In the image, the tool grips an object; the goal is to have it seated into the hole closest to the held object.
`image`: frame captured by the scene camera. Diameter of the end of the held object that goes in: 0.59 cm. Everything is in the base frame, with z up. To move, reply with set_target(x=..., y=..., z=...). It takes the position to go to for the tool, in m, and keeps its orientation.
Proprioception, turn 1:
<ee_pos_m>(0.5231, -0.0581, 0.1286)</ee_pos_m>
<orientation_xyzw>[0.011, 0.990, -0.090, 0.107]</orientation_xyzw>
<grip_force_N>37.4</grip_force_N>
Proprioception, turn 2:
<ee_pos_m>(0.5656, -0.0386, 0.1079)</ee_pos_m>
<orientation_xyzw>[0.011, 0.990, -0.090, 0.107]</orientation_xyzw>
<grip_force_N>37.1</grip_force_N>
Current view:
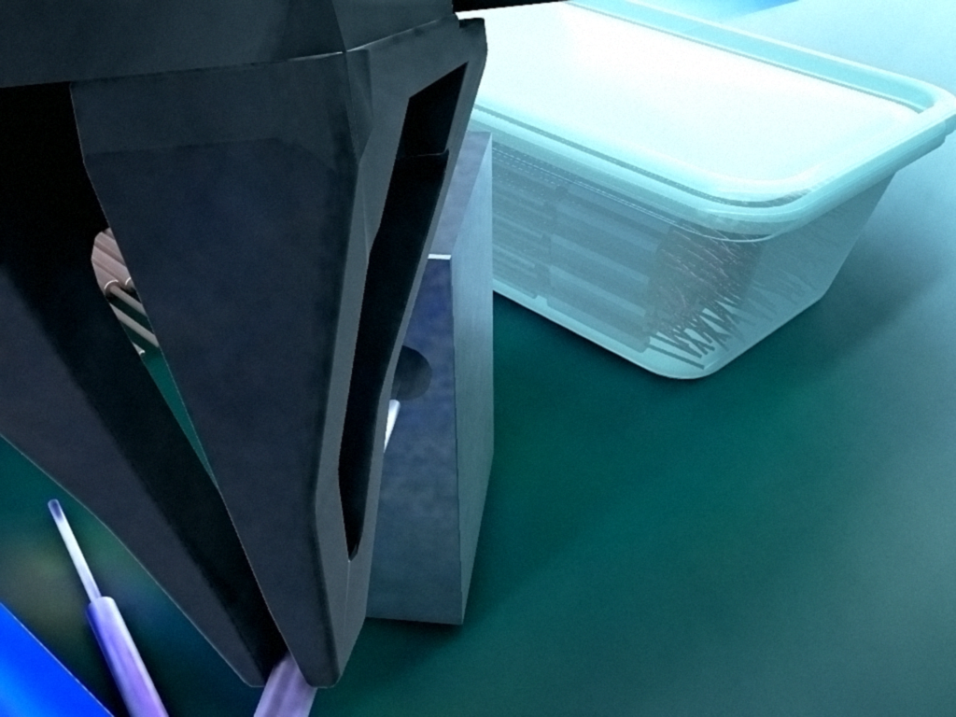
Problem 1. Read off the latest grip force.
37.1 N

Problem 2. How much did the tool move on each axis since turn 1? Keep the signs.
(0.0425, 0.0195, -0.0207)
